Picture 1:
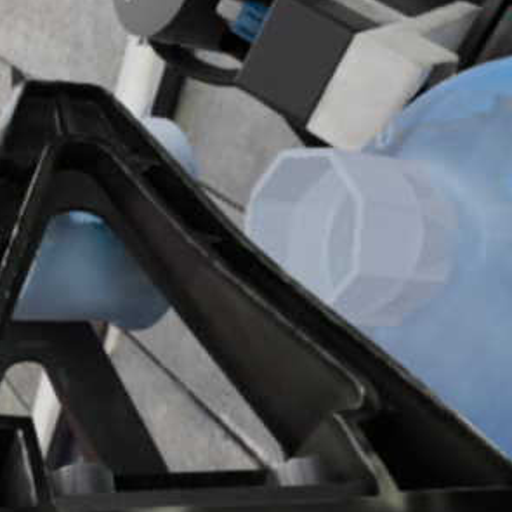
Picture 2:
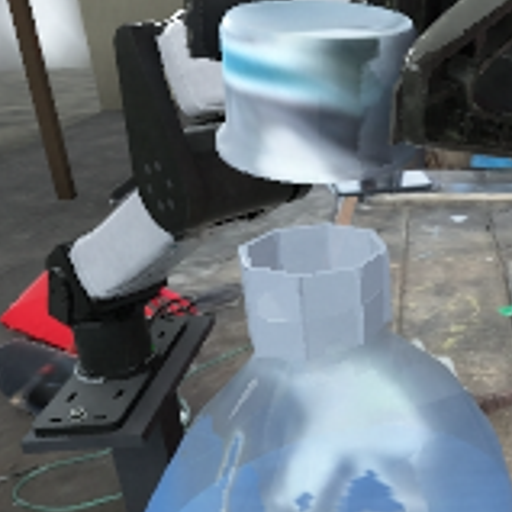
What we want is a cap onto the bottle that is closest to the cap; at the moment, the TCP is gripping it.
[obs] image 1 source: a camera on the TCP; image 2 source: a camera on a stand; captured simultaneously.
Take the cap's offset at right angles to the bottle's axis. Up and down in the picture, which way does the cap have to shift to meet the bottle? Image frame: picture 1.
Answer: Up

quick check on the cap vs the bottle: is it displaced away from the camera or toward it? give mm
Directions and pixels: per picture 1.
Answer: away from the camera, 9.4 mm

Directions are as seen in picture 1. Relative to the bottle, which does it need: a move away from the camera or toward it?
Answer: toward

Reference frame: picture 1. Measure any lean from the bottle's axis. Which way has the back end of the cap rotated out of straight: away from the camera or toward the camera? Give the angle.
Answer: Away from the camera, 8°

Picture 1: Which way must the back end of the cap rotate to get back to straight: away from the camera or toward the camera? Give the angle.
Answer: Toward the camera, 8°
